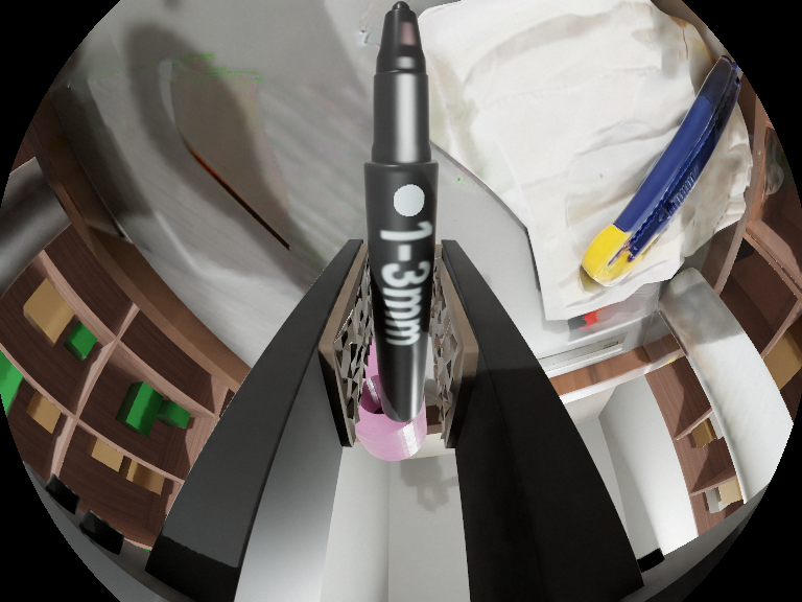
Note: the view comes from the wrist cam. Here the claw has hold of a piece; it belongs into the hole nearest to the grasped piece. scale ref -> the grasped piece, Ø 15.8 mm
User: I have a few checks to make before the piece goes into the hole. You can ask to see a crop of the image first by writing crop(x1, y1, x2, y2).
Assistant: crop(290, 280, 500, 490)
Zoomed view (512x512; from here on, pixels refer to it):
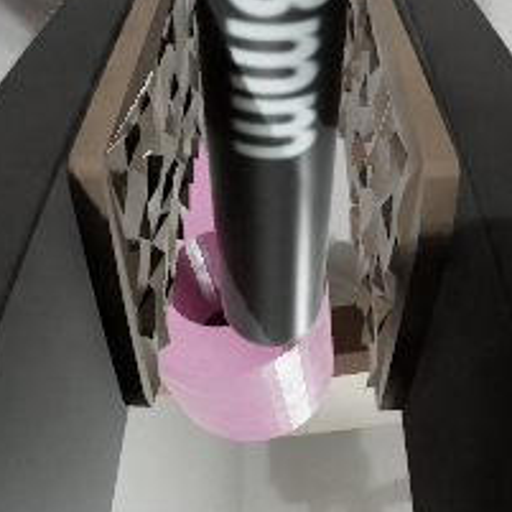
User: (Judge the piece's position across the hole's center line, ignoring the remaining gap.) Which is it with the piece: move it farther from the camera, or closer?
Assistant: Move it farther from the camera, 9.9 mm.
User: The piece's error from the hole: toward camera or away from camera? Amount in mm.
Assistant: Toward camera, 9.9 mm.
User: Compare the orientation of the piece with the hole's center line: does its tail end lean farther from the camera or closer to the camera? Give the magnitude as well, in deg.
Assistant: 4.8° farther
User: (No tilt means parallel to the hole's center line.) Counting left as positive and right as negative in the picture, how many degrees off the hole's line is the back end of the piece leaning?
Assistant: -7.3°
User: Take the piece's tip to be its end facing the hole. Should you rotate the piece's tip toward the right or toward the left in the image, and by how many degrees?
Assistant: Toward the right, 7.3°
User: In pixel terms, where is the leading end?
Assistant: [271, 309]
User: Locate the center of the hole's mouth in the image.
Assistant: [219, 276]
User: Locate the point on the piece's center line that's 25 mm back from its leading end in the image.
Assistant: [271, 211]
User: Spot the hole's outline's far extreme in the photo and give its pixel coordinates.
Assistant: [207, 231]
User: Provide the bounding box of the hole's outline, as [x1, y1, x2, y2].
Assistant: [165, 229, 275, 327]
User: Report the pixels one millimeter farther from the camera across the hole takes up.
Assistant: 5.0
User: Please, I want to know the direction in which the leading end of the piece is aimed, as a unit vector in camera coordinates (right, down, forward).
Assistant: [0.00, 0.80, 0.59]
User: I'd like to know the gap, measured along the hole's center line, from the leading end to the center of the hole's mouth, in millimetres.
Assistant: 2.0
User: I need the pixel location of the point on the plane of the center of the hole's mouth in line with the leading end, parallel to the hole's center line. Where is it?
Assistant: [273, 314]
